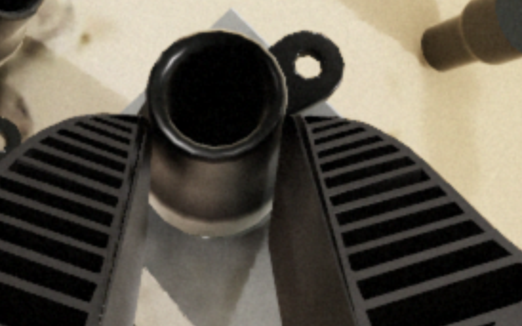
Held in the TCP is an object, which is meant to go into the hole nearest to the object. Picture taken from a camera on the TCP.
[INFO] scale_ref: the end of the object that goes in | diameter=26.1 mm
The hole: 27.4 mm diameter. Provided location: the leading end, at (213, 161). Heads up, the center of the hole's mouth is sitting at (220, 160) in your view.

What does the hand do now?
Swing the object's back end 14 degrees to the left and 3 degrees toward the bottom of the picture, pivoting on its leading end. Move the object 0.6 mm toward the top of the picture. Then push it straight in.
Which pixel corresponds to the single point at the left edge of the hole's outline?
(146, 162)
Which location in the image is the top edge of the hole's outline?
(221, 86)
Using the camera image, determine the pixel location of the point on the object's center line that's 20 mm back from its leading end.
(214, 133)
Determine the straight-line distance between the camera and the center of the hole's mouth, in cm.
15.3 cm
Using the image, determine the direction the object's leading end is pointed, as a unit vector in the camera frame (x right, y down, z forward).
[-0.07, 0.34, 0.94]
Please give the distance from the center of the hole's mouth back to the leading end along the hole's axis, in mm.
4.1
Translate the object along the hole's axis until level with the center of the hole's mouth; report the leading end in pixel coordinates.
(218, 164)
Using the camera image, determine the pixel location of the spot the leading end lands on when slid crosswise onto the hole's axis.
(215, 157)
